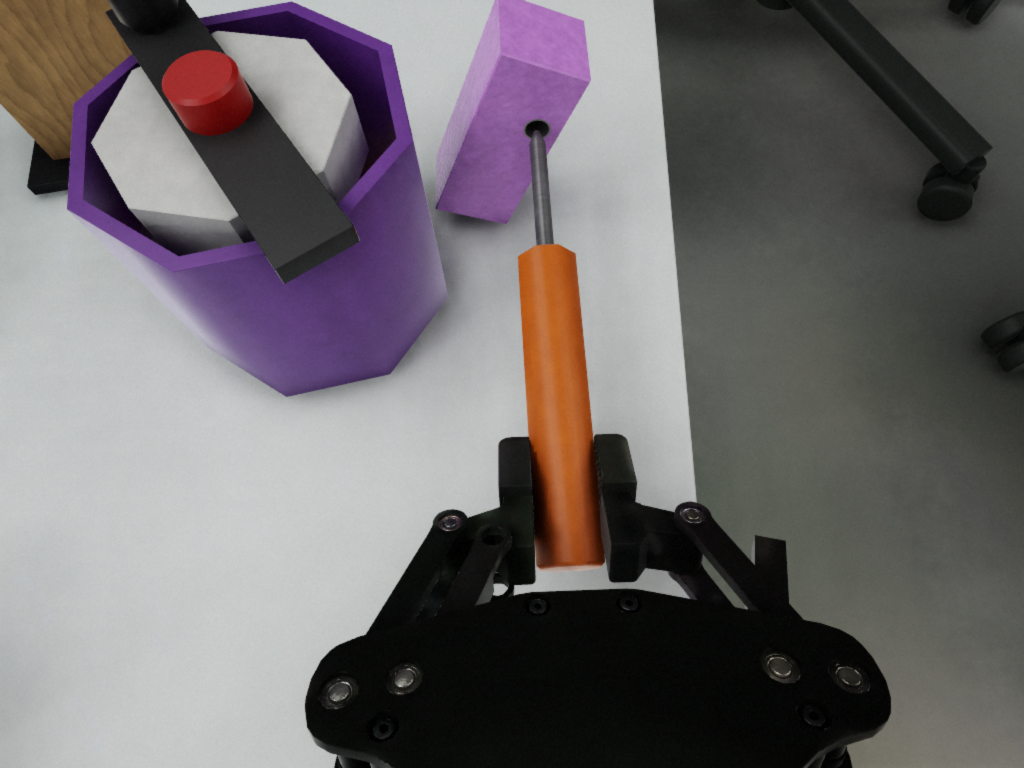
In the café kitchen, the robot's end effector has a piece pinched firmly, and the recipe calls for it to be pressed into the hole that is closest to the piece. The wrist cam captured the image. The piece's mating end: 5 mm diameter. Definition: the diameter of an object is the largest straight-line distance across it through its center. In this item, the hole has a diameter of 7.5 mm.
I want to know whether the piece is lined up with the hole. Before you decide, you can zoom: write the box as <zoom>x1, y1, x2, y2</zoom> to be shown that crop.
<zoom>480, 90, 600, 210</zoom>
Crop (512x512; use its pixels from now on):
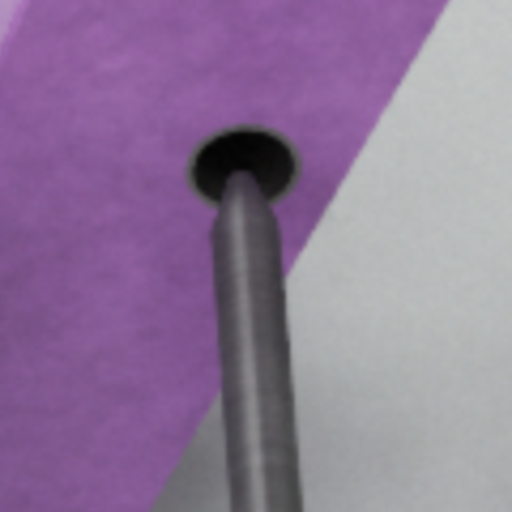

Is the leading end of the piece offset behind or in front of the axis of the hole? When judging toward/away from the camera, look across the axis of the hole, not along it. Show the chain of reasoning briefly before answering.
Leading end at (240, 176), hole at (243, 169)
Gap along the axis ≈ 3.7 mm
Pushed straight in, it lands at (238, 138)
Its miss has a component of 31.5 px toward the viewer
Scale that way ≈ 10.46 px/mm
Offset = 31.5 / 10.46 = 3.0 mm
Final answer: In front

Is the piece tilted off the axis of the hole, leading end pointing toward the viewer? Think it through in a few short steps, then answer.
Leading end at (240, 176)
20 mm back along its center line: (258, 405)
If it were straight, that would be at (255, 395)
The difference has a component of 10.9 px away from the viewer
At about 9.84 px/mm, that's 10.9 / 9.84 = 1.1 mm
Its rear end leans asin(1.1 / 20) = 3° that way, so its leading end points toward the viewer
Final answer: Yes
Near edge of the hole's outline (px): (241, 130)
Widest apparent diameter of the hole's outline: 102 px
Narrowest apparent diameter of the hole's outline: 77 px
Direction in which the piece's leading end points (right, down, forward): [-0.05, -0.94, 0.35]
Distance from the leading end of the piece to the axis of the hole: 3.0 mm
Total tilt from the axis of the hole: 3 deg
